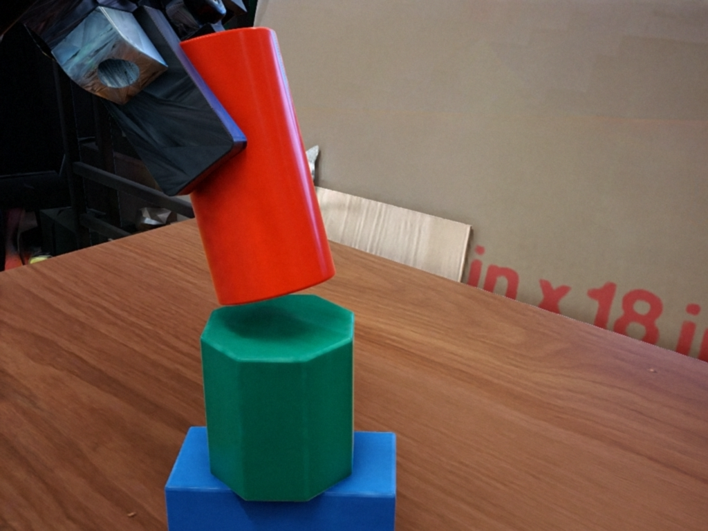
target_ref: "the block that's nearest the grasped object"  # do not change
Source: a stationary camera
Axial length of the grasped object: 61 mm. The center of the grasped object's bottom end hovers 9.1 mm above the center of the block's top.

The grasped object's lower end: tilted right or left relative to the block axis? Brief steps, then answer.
Lower end at [278, 289]
50 mm back along its center line: [225, 89]
If it were straight, that would be at [270, 84]
The difference has a component of 46.4 px left
At about 4.33 px/mm, that's 46.4 / 4.33 = 10.7 mm
Its upper end leans asin(10.7 / 50) = 12° that way, so its lower end points right
Answer: Right

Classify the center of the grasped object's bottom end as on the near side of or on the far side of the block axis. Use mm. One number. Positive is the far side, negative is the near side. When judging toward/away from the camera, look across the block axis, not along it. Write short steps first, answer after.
Lower end at [278, 289], block at [279, 322]
Gap along the axis ≈ 9.1 mm
Pushed straight on, it lands at [279, 322]
Its miss has a component of 0.5 px to the far side
Scale that way ≈ 1.71 px/mm
Offset = 0.5 / 1.71 = 0.3 mm
Answer: 0.3

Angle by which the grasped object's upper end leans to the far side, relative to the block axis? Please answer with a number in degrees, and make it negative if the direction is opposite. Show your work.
If it were straight, the grasped object would be seen about 67° from end-on
It's seen about 83° from end-on
Its upper end leans 83 - 67 = 16° to the far side, so its lower end points to the near side
Answer: 16

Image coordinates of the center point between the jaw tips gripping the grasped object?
[239, 170]

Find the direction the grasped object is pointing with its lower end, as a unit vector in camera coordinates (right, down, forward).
[0.24, 0.96, 0.12]

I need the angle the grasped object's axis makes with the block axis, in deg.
20 degrees
